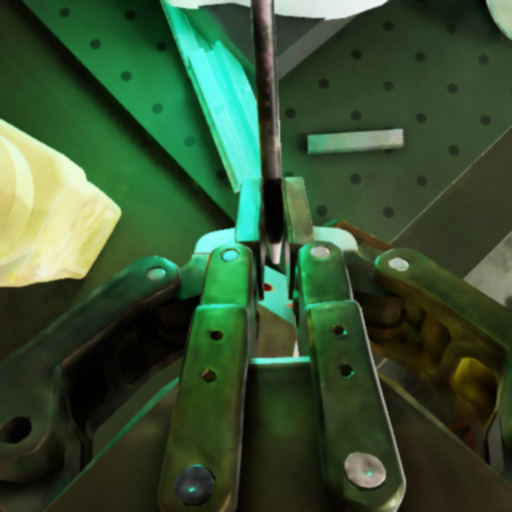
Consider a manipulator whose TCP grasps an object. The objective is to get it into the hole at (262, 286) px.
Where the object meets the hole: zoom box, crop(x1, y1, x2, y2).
crop(190, 140, 380, 330)
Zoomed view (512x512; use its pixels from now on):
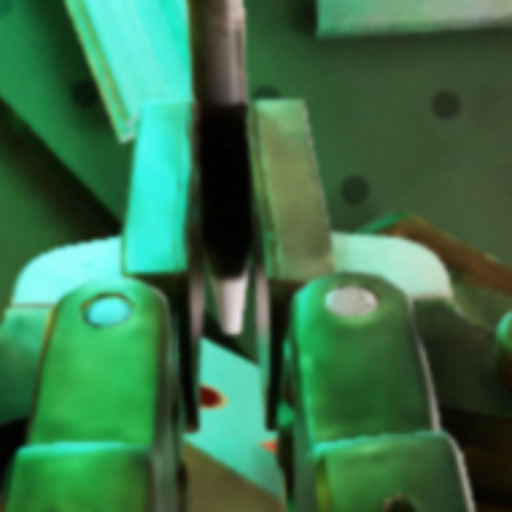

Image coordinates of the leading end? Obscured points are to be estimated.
(231, 332)

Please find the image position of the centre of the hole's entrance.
(194, 394)

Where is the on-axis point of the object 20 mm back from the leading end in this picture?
(223, 190)

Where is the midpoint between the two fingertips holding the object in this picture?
(224, 170)

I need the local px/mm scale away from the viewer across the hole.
2.7

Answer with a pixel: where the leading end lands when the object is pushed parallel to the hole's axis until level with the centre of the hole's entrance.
(216, 418)

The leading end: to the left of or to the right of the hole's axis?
right

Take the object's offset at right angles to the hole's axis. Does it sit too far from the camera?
No.

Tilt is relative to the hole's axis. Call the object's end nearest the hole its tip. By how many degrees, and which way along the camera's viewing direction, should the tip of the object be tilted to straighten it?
5° toward the camera
